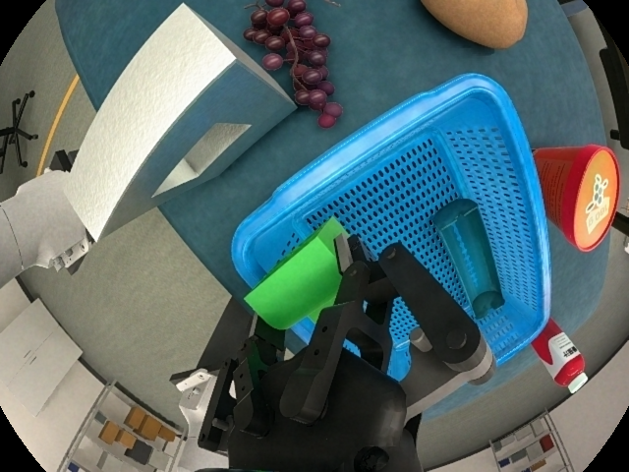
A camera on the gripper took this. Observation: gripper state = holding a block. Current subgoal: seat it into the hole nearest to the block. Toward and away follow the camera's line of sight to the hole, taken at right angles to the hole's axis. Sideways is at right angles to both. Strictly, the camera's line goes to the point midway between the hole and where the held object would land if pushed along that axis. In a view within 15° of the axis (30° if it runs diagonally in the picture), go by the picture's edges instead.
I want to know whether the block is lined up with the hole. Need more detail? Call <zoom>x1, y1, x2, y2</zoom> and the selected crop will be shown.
<zoom>80, 100, 390, 410</zoom>
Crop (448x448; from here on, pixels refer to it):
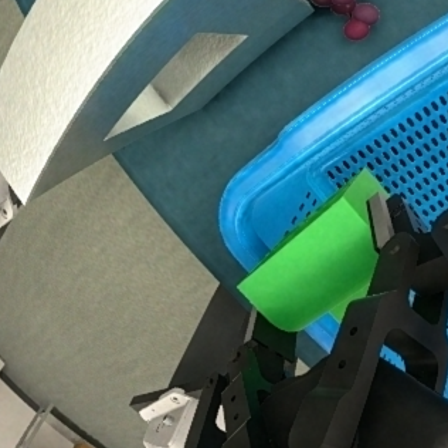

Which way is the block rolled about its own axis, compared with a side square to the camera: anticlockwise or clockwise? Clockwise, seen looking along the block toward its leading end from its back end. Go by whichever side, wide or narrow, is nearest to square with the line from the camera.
anticlockwise

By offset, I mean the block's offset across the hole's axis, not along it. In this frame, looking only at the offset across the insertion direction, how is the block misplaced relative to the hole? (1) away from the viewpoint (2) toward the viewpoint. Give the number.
2

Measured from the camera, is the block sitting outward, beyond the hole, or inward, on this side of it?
Inward

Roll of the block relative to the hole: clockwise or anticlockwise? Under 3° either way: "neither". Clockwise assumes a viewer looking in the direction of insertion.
neither

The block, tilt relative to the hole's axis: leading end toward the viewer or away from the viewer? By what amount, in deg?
away, 13.9°

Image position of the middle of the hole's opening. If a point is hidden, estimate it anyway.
(180, 80)

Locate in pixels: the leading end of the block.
(306, 221)

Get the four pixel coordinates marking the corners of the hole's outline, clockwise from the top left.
(197, 32), (249, 35), (171, 110), (103, 141)

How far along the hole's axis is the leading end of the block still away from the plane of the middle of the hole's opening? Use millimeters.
88.7 mm

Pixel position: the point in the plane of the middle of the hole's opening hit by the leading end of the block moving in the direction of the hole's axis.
(181, 71)

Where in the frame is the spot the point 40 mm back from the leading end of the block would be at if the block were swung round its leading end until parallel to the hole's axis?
(357, 278)
